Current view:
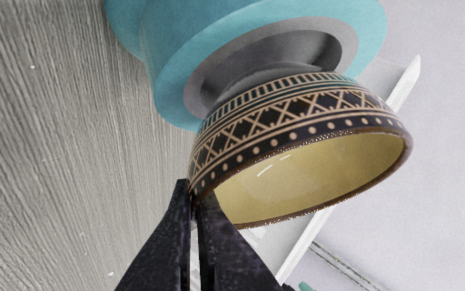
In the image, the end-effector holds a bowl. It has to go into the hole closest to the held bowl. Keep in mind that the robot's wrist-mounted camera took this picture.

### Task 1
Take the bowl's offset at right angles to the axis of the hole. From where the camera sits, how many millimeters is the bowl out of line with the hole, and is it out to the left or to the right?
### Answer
5.5 mm, to the left
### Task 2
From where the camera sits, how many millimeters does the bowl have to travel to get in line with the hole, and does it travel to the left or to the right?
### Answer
5.5 mm, to the right
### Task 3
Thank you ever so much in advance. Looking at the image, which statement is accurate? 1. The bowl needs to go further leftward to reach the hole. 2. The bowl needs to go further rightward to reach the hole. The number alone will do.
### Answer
2
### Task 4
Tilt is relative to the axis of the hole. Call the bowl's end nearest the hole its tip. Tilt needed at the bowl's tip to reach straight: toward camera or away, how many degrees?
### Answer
Toward, 6°
